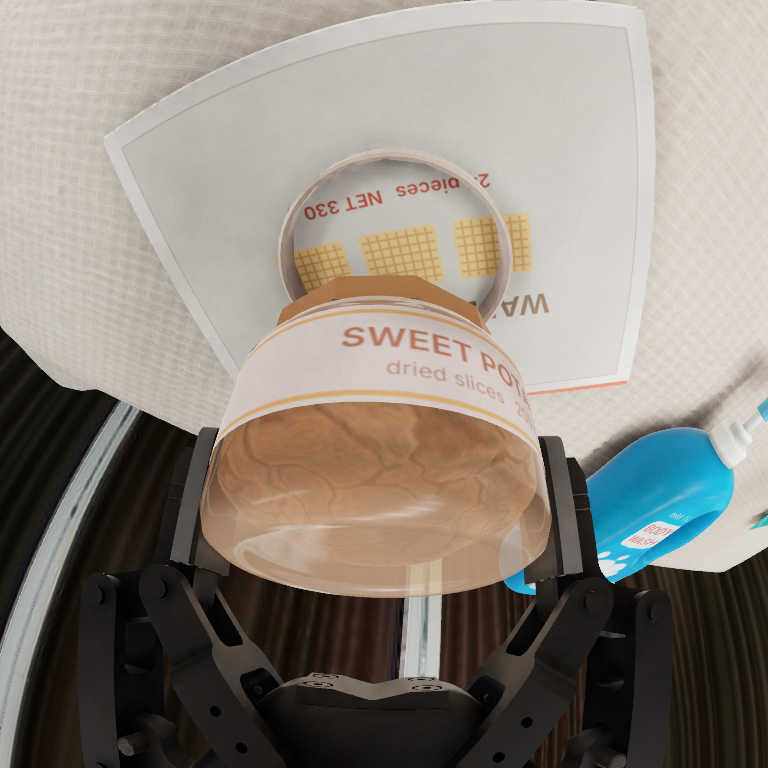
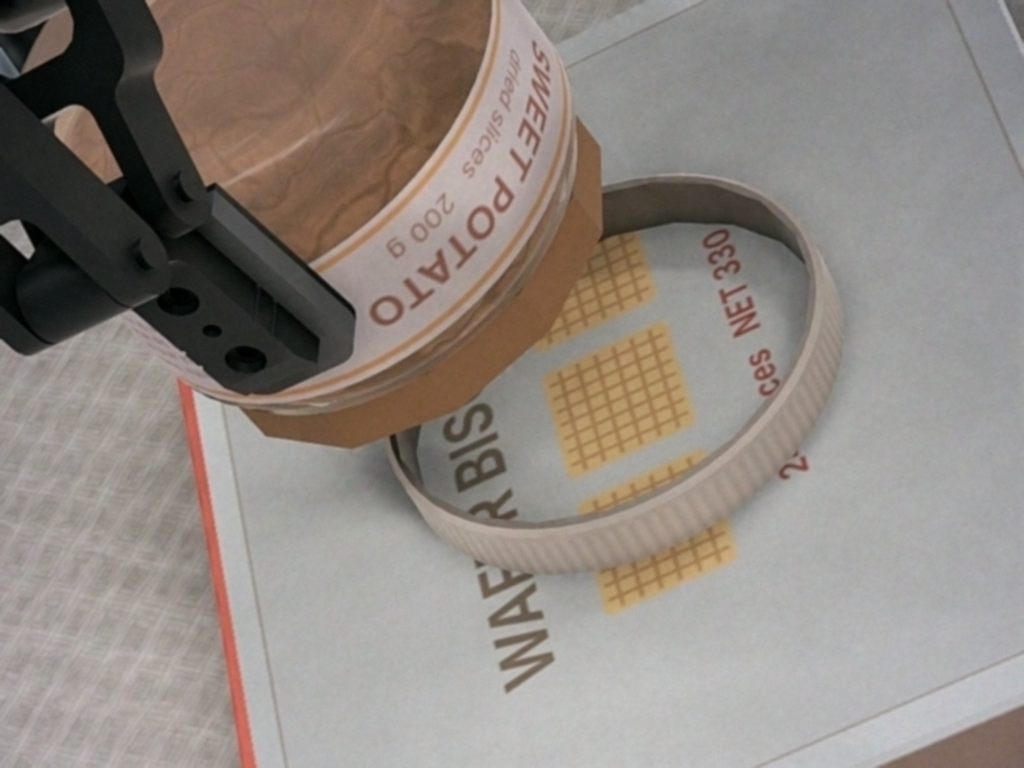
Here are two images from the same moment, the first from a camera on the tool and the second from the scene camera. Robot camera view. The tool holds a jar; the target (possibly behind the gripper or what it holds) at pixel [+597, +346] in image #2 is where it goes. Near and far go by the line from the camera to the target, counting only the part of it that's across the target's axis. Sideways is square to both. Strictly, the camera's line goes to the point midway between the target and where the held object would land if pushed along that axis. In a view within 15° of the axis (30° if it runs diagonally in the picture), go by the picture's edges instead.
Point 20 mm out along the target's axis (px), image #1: [387, 298]
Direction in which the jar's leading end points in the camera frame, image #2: [0.49, 0.58, 0.66]
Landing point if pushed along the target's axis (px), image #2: [475, 373]
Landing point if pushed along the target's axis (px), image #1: [388, 324]
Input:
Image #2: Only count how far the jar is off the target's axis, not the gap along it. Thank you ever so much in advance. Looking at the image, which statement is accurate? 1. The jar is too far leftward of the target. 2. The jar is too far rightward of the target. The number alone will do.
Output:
1
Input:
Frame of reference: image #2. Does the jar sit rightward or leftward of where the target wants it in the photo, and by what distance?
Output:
Leftward, 20.4 mm
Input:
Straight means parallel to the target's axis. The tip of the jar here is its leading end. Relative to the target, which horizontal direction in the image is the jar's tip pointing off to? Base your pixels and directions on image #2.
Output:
Right
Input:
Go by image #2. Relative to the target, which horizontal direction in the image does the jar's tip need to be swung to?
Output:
Left
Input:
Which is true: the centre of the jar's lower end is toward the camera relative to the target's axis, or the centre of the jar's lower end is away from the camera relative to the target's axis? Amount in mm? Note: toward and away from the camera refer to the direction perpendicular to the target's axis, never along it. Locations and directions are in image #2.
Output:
Away, 10.3 mm
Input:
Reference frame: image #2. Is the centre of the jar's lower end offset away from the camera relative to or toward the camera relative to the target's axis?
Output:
Away
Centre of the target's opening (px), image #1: [392, 270]
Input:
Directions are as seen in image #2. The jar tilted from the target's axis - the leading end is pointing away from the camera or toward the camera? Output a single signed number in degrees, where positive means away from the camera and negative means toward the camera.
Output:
1
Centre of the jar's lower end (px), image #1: [381, 373]
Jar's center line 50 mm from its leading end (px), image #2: [250, 76]
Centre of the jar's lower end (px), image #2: [408, 264]
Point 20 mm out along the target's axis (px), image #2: [551, 267]
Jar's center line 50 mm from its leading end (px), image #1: [375, 522]
